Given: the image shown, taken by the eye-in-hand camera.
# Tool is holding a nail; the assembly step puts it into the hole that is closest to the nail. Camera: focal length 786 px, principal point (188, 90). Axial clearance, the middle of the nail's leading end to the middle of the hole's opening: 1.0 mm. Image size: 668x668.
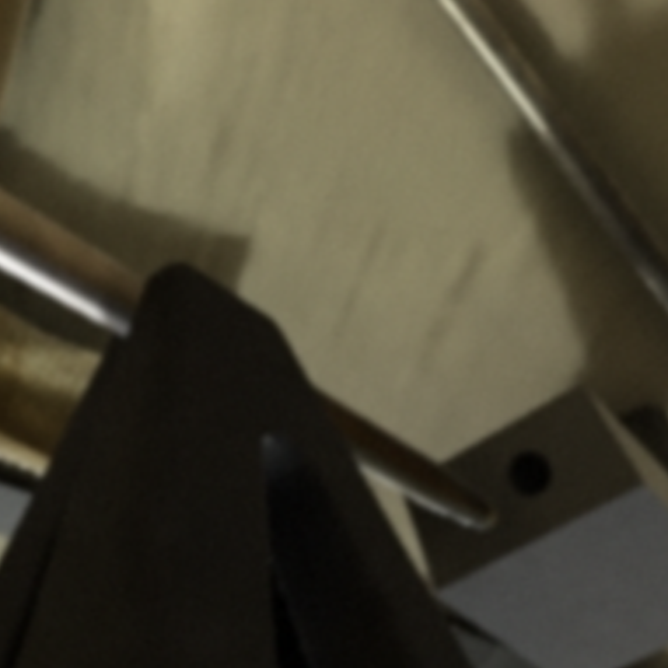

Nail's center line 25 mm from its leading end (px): (370, 447)
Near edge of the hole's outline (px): (547, 487)

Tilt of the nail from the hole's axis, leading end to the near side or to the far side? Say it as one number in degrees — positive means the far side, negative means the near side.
5

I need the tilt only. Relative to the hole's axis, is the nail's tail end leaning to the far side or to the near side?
Near side
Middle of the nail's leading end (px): (482, 513)
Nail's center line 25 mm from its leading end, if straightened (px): (367, 419)
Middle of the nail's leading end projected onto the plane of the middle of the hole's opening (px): (486, 516)

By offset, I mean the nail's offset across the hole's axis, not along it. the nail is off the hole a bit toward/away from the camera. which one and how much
away, 1.1 mm

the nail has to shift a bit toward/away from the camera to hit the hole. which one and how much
toward, 1.1 mm
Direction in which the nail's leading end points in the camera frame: [0.66, 0.55, 0.50]

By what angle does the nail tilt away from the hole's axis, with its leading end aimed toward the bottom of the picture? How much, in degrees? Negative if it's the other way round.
-4

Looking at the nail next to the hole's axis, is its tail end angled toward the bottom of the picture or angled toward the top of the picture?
Down
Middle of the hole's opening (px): (529, 473)
